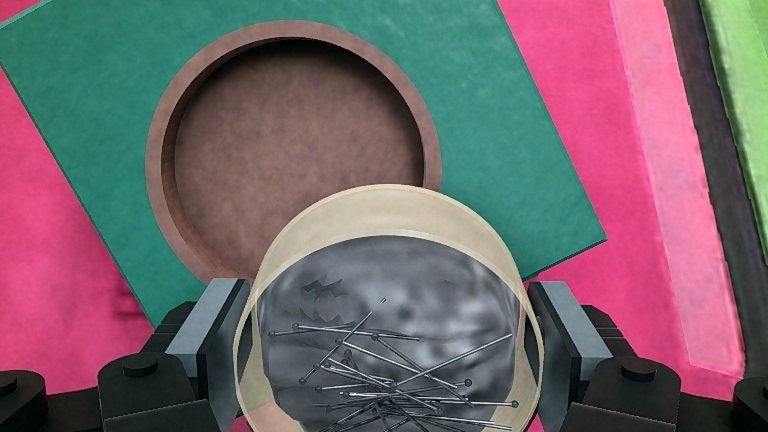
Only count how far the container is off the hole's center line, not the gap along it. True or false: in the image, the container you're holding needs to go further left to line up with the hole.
True
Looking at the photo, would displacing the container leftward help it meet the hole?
Yes
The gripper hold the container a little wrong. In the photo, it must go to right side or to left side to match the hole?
Left side
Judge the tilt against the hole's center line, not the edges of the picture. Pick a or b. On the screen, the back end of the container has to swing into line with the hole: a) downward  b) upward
b
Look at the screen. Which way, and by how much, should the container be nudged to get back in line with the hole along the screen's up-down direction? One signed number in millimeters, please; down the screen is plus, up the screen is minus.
-28.4 mm
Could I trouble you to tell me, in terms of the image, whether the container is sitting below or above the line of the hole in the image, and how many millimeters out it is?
Below, 28.4 mm
